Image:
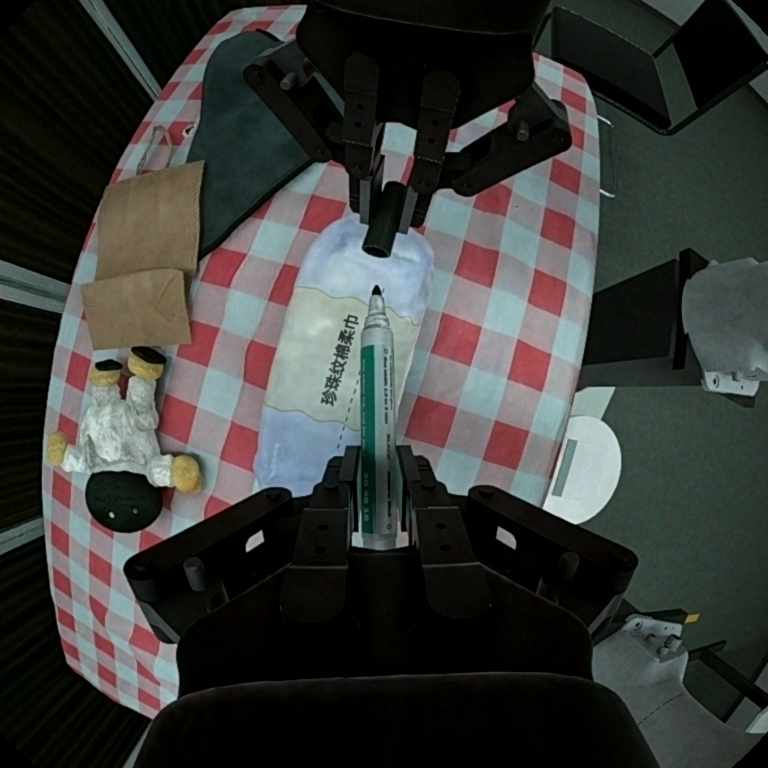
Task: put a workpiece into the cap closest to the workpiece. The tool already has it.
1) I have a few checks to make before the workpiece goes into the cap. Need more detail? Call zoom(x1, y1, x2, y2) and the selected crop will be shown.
zoom(340, 230, 470, 360)
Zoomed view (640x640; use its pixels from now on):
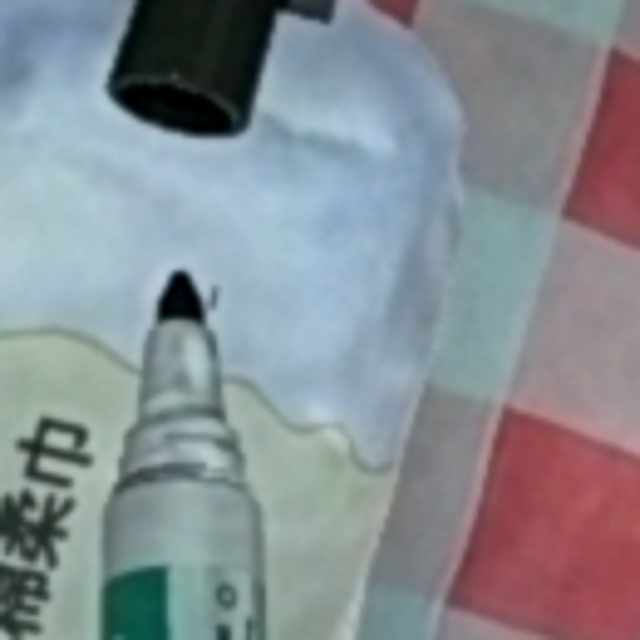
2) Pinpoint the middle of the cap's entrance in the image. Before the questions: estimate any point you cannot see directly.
x=176, y=108
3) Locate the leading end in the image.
x=180, y=272
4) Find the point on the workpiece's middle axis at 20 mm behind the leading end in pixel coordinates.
x=181, y=446
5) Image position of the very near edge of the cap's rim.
x=181, y=87
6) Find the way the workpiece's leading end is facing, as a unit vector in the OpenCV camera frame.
[-0.02, -0.97, 0.25]
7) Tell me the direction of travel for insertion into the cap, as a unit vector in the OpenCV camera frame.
[0.26, -0.96, 0.02]
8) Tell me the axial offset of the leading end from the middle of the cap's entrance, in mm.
20 mm
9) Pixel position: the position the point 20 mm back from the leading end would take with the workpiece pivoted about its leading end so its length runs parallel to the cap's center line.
x=127, y=454
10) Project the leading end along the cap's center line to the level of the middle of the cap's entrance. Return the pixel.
x=229, y=105
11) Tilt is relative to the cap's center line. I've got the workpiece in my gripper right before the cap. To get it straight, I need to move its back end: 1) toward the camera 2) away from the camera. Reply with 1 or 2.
2
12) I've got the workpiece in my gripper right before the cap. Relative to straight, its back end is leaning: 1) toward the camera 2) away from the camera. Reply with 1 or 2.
1
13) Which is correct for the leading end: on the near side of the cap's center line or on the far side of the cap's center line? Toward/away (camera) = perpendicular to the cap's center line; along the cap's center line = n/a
Near side
